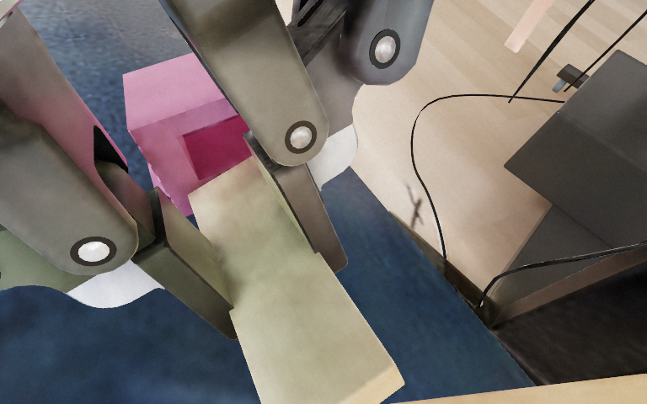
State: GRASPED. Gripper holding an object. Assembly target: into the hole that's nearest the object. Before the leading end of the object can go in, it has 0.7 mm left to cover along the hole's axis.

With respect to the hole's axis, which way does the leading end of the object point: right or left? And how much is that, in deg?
1° left

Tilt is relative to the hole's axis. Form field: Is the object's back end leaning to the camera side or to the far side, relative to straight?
The back end leans 3° to the far side.

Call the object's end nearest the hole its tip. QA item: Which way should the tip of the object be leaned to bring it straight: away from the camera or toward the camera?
The tip should be leaned 3° away from the camera.

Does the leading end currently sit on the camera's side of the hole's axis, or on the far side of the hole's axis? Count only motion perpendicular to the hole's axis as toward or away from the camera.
far side

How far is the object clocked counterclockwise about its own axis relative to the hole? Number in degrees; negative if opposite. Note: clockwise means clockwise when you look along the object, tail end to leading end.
10

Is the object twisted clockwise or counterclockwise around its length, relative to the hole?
counterclockwise

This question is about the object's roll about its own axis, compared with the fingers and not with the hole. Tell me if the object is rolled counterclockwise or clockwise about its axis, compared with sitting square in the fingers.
counterclockwise
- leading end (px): (231, 190)
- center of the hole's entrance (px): (227, 144)
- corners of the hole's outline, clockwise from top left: (176, 137), (257, 107), (271, 151), (198, 180)
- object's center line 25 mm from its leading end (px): (257, 238)
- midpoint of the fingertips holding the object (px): (277, 275)
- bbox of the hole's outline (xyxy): [176, 107, 271, 180]
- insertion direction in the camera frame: [-0.44, -0.55, 0.71]
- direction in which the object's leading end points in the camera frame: [-0.47, -0.57, 0.67]
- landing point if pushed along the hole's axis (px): (231, 189)
